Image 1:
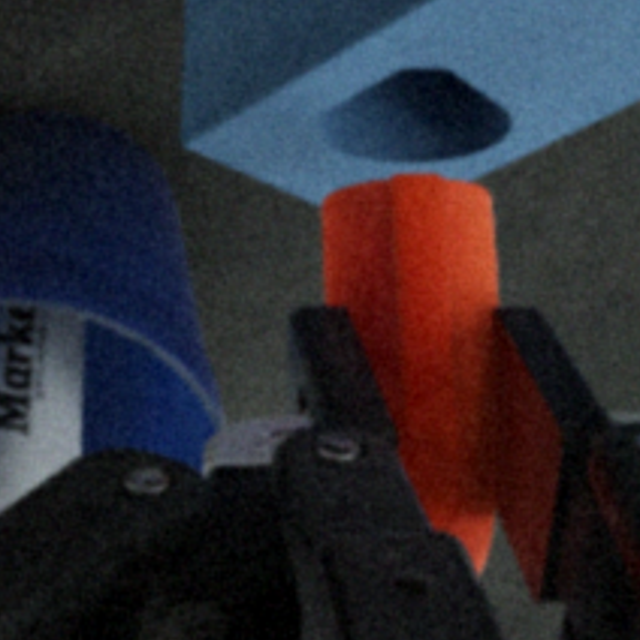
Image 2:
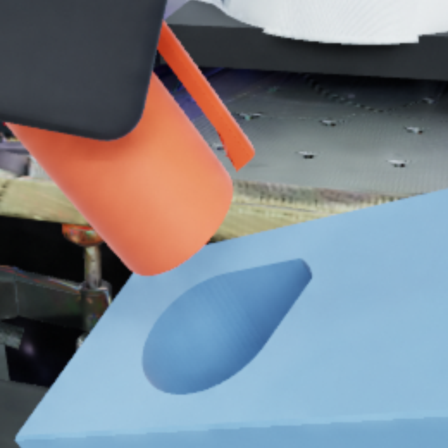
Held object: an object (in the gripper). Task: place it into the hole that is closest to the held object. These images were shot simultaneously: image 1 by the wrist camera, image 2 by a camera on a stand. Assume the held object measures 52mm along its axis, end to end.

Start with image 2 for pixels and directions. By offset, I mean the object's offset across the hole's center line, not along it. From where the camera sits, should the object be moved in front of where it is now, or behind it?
in front
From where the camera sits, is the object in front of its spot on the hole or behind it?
behind
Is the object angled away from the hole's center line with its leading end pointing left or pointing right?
right
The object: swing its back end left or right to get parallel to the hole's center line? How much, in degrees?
7 degrees right
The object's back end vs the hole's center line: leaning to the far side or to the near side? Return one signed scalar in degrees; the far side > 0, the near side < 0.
-1
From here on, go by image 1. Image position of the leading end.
(406, 197)
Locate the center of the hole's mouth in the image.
(414, 123)
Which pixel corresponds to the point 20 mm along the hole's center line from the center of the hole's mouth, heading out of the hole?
(422, 251)
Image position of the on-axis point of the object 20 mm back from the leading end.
(414, 342)
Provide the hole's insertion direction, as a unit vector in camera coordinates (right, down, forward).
[0.01, -0.88, 0.47]
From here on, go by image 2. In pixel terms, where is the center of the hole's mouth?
(214, 325)
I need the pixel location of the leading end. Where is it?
(183, 216)
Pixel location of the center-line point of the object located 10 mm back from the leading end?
(133, 154)
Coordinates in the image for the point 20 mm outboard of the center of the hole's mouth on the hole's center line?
(134, 199)
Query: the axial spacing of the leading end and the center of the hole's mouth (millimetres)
13.9
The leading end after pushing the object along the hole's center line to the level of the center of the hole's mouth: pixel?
(236, 303)
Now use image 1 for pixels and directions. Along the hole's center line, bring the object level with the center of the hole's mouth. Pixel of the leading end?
(401, 109)
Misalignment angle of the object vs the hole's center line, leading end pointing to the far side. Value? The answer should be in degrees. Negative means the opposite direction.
-7
